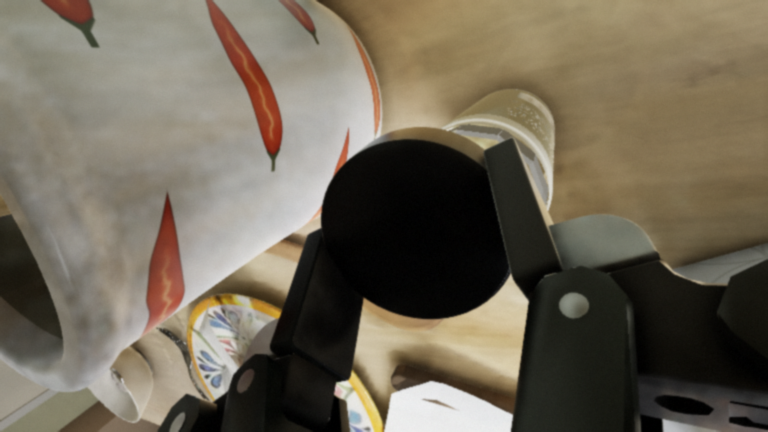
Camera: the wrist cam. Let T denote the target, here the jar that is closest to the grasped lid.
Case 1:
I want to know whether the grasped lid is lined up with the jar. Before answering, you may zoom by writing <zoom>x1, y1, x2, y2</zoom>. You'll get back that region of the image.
<zoom>310, 0, 690, 380</zoom>
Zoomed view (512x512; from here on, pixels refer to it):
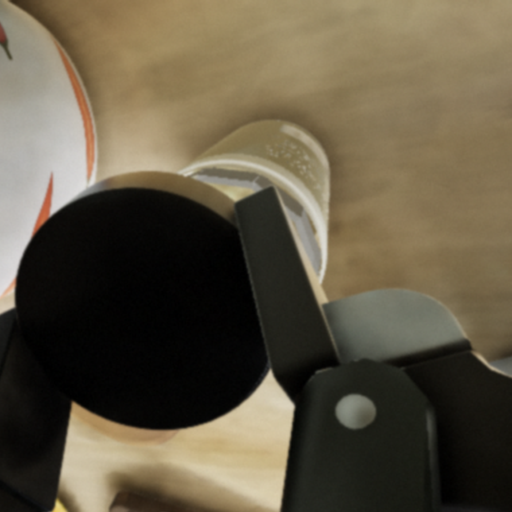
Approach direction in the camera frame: [0.42, -0.39, 0.82]
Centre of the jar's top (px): (210, 274)
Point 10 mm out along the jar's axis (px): (199, 291)
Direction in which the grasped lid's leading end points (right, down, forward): [0.31, -0.41, 0.86]
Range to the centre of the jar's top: 10.9 cm
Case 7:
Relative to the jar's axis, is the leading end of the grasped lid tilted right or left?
Left
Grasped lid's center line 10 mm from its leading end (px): (138, 315)
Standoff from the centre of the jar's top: 14.8 mm
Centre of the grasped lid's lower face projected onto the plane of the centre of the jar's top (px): (171, 268)
